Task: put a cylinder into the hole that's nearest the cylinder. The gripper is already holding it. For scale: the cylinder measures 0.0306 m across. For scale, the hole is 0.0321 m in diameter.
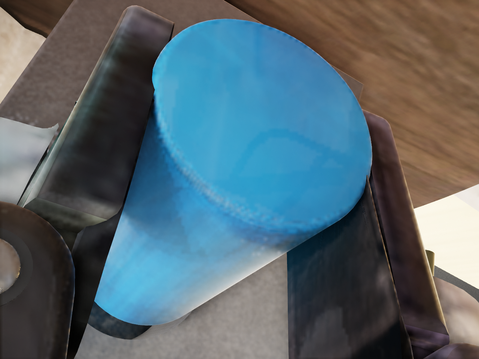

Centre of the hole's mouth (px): (138, 264)
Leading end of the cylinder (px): (148, 255)
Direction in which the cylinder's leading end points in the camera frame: [-0.42, 0.42, 0.80]
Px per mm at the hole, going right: 4.5

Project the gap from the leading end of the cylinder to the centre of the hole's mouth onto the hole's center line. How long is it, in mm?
Unclear when looking along the axis: probably 0 to 5 mm. A side view would settle it.
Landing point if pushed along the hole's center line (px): (145, 257)
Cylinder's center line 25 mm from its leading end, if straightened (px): (178, 230)

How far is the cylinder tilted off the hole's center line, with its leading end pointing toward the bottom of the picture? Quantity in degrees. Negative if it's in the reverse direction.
7

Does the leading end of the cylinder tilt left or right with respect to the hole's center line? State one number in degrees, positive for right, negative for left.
-3

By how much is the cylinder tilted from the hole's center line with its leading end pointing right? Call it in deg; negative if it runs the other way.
-3

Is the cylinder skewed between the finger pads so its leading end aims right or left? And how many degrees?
1° left

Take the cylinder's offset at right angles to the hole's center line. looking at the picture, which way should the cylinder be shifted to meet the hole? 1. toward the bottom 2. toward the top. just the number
1

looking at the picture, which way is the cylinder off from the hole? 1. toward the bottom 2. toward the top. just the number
2
